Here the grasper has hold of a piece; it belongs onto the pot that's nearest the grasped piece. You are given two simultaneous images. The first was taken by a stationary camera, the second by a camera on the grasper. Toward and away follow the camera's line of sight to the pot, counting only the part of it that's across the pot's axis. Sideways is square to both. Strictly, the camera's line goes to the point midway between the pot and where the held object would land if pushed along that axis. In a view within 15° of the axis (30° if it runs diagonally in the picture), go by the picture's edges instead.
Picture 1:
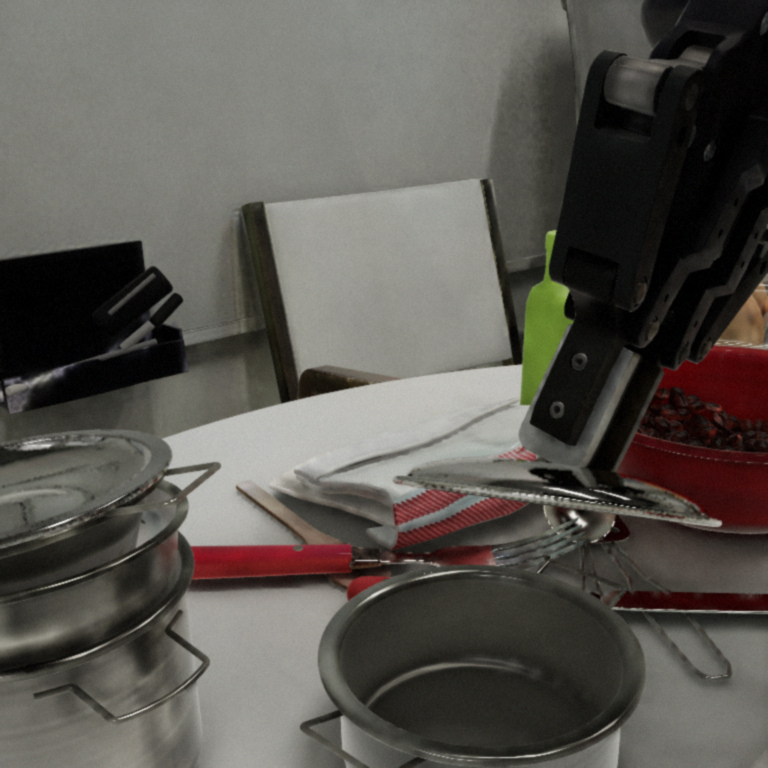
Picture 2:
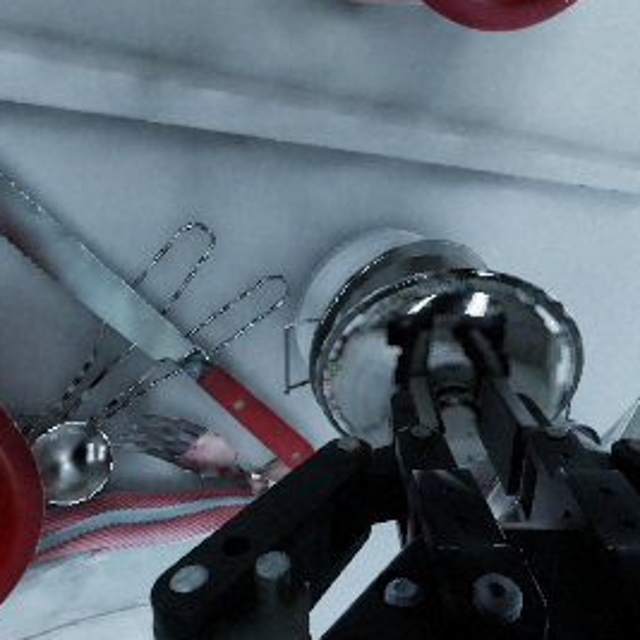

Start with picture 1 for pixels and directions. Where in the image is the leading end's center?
(550, 505)
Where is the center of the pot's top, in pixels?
(479, 644)
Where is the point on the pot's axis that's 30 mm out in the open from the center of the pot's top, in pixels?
(480, 559)
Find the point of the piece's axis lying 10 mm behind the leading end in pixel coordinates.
(554, 472)
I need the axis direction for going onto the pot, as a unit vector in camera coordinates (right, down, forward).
[0.02, 0.95, 0.32]
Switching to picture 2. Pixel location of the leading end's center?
(447, 381)
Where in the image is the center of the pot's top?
(412, 346)
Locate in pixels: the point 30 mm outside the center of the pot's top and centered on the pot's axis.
(450, 382)
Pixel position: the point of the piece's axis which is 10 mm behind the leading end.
(450, 401)
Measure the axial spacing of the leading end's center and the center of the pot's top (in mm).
46
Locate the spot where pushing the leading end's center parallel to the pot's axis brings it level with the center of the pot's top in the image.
(386, 324)
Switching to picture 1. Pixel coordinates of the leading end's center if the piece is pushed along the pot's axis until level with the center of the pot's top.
(545, 638)
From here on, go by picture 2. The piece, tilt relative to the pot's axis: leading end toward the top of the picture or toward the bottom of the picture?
Up
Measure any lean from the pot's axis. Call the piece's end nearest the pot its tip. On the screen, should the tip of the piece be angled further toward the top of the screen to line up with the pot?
No
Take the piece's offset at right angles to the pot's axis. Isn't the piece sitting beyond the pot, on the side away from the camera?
No
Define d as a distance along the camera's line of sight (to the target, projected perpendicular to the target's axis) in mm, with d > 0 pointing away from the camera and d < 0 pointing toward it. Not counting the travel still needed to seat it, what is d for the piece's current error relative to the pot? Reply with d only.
-21
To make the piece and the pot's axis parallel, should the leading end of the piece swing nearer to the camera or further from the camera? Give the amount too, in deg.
13° nearer
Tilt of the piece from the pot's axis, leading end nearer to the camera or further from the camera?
Further
